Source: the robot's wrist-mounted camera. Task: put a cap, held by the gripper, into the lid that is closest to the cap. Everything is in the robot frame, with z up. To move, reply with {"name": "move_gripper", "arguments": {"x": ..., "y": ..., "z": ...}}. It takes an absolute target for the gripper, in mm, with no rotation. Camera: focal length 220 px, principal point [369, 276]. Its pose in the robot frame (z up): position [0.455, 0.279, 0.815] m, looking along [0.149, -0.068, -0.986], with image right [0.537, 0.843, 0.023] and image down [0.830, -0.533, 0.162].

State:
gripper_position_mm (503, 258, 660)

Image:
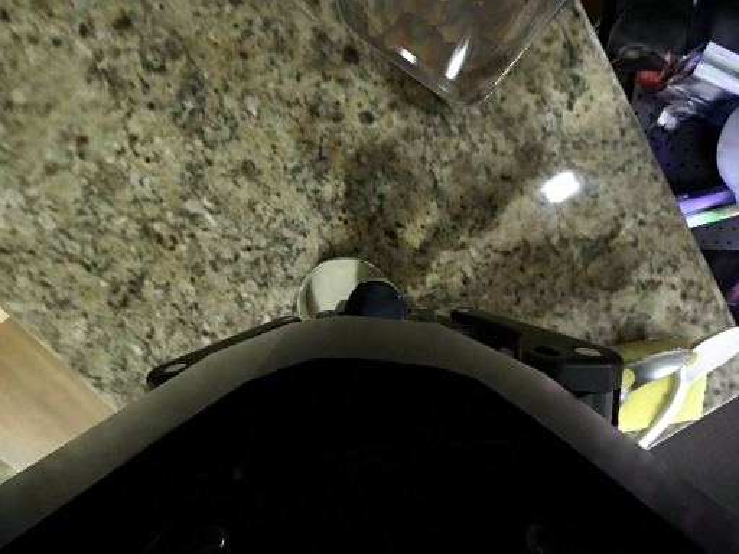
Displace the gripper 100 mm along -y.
{"name": "move_gripper", "arguments": {"x": 503, "y": 158, "z": 660}}
